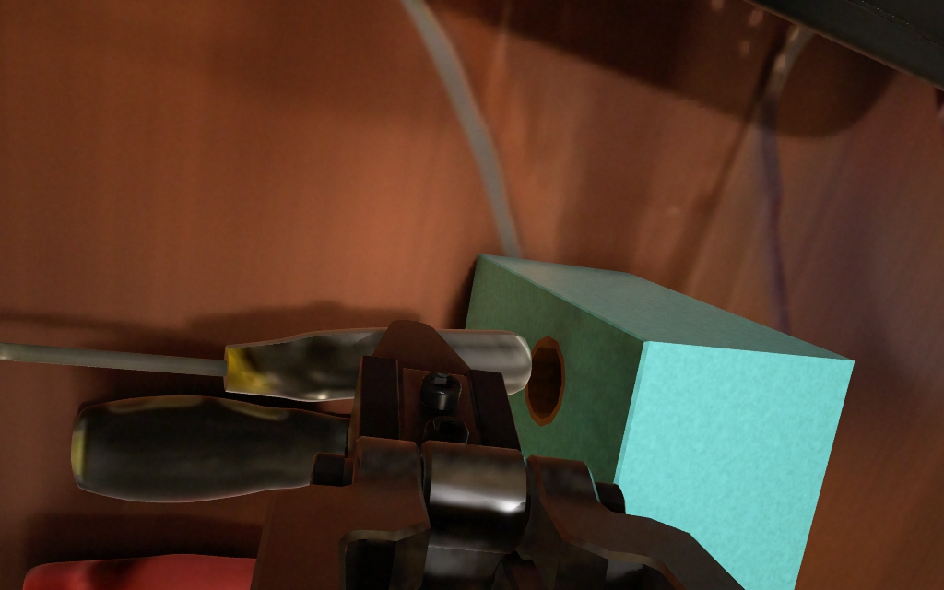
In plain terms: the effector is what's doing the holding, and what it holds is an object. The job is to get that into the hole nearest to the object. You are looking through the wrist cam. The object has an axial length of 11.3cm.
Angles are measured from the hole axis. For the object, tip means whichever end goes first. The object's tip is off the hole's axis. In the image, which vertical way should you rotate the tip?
Down
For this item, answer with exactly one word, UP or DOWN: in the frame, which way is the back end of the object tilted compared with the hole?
DOWN
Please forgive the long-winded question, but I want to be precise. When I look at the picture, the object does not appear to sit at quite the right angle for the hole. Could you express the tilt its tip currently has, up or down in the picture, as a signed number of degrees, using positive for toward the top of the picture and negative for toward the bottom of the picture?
+3°
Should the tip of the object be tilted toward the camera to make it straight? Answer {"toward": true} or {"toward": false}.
{"toward": true}
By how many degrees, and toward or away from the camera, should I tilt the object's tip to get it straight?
2 degrees, toward the camera.
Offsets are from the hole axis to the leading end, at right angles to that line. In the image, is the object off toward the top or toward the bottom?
Top
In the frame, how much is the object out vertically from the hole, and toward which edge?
3 mm, toward the top edge
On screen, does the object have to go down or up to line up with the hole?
Down
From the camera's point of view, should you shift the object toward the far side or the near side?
The far side
